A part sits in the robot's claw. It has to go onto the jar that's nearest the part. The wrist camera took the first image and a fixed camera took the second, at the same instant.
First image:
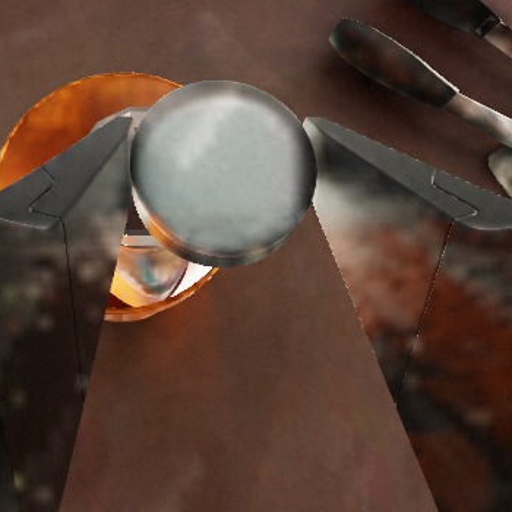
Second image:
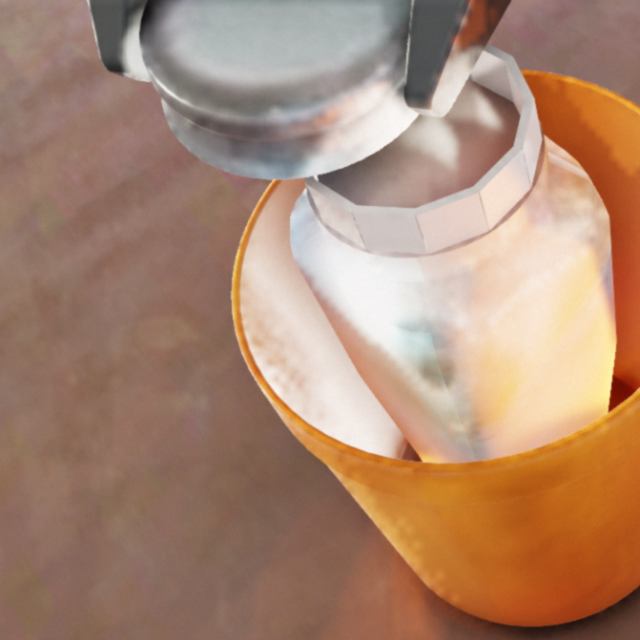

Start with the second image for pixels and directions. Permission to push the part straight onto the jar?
No. Tilt the part's top 4 deg left, pivoting on its leading end. Move the part 13.0 mm right and 12.9 mm to the near side. Then push it straight on.
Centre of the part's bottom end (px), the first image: (217, 177)
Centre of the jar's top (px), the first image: (145, 166)
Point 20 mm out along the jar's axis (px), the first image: (148, 128)
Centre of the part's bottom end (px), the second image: (300, 70)
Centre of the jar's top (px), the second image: (411, 119)
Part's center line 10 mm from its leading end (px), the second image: (285, 20)
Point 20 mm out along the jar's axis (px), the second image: (379, 17)
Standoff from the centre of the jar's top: 4.2 mm
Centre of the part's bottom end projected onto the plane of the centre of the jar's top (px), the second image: (308, 90)
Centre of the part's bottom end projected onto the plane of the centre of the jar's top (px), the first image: (215, 184)
